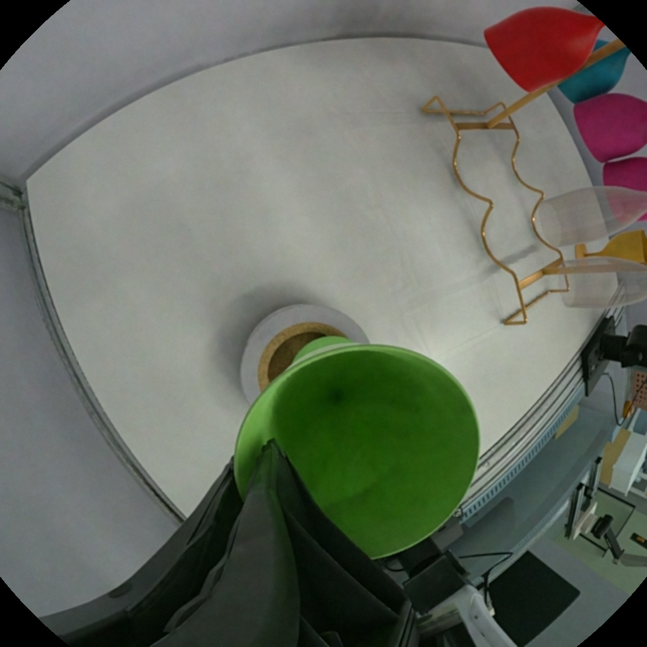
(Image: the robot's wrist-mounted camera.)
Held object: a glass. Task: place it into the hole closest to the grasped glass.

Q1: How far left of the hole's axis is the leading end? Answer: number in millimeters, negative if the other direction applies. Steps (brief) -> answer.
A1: Leading end at x=332, y=379, hole at x=310, y=374
Gap along the axis ≈ 18.5 mm
Pushed straight in, it lands at x=327, y=374
Its miss has a component of 16.8 px right
Scale that way ≈ 1.05 px/mm
Offset = 16.8 / 1.05 = 16.0 mm
Answer: -16.0

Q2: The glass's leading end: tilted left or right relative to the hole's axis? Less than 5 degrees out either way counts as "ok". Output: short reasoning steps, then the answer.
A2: Leading end at x=332, y=379
50 mm back along its center line: x=337, y=392
If it were straight, that would be at x=350, y=397
The difference has a component of 12.6 px left
At about 1.35 px/mm, that's 12.6 / 1.35 = 9.3 mm
Its rear end leans asin(9.3 / 50) = 11° that way, so its leading end points right
Answer: Right

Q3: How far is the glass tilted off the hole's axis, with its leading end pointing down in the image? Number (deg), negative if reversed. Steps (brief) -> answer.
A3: Leading end at x=332, y=379
50 mm back along its center line: x=337, y=392
If it were straight, that would be at x=350, y=397
The difference has a component of 5.6 px up in the image
At about 1.32 px/mm, that's 5.6 / 1.32 = 4.2 mm
Its rear end leans asin(4.2 / 50) = 5° that way, so its leading end points down in the image
Answer: 5
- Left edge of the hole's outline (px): x=267, y=376
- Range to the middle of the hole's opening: 26.5 cm
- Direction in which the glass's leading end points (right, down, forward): [-0.04, 0.01, 1.00]
